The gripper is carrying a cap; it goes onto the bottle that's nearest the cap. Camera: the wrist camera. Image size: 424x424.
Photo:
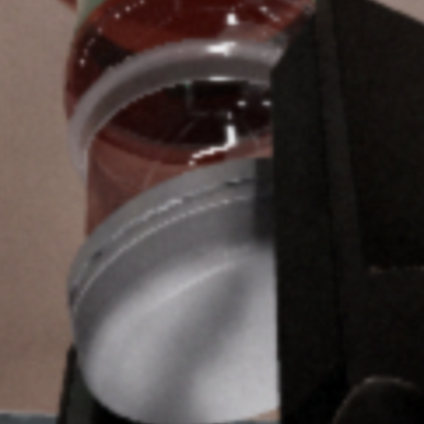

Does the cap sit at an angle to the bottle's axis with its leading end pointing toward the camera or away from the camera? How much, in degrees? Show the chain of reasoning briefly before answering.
If it were straight, the cap would be seen about 57° from end-on
It's seen about 59° from end-on
Its back end leans 59 - 57 = 2° away from the camera, so its leading end points toward the camera
Final answer: Toward, 2°
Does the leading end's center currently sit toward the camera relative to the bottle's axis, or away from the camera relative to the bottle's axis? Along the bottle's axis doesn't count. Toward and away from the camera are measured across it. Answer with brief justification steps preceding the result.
Leading end at (223, 259), bottle at (216, 227)
Gap along the axis ≈ 7.1 mm
Pushed straight on, it lands at (219, 211)
Its miss has a component of 14.9 px toward the camera
Scale that way ≈ 4.47 px/mm
Offset = 14.9 / 4.47 = 3.3 mm
Final answer: Toward
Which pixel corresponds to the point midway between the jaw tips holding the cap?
(246, 197)
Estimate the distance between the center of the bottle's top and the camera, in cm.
14.5 cm
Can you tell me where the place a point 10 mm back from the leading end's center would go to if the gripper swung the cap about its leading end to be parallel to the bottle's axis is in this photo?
(228, 333)
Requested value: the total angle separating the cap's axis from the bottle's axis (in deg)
10°
